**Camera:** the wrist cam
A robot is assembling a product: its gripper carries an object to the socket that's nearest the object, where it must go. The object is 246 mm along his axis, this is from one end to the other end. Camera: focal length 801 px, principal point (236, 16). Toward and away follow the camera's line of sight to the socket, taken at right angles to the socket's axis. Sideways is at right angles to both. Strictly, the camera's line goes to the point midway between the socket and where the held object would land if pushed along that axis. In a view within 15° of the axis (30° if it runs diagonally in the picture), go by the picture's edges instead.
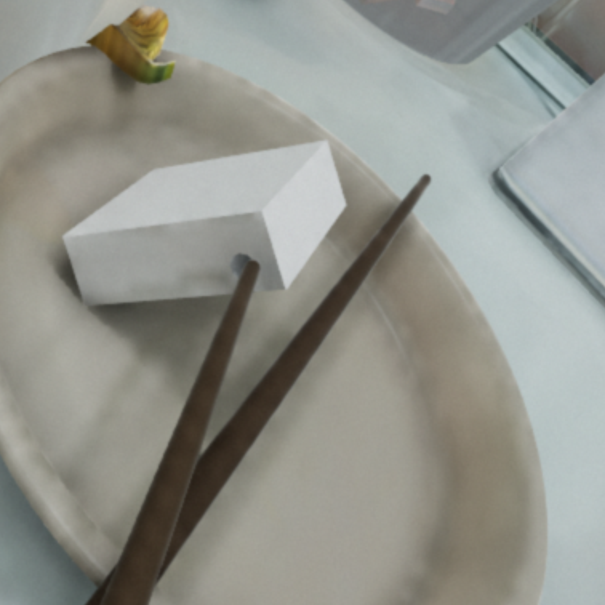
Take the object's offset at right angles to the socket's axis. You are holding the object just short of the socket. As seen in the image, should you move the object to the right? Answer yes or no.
No

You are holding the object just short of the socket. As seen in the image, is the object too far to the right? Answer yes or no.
Yes

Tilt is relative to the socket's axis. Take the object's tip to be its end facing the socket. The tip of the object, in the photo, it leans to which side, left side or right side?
left

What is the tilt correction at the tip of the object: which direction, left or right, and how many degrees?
Right, 10°

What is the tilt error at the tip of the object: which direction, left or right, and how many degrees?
Left, 10°

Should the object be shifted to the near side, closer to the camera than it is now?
No

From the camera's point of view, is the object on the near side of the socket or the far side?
The near side.

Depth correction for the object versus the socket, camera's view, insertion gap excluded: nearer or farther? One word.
farther

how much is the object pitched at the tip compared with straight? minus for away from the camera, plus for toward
-7°

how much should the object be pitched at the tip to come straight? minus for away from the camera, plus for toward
+7°
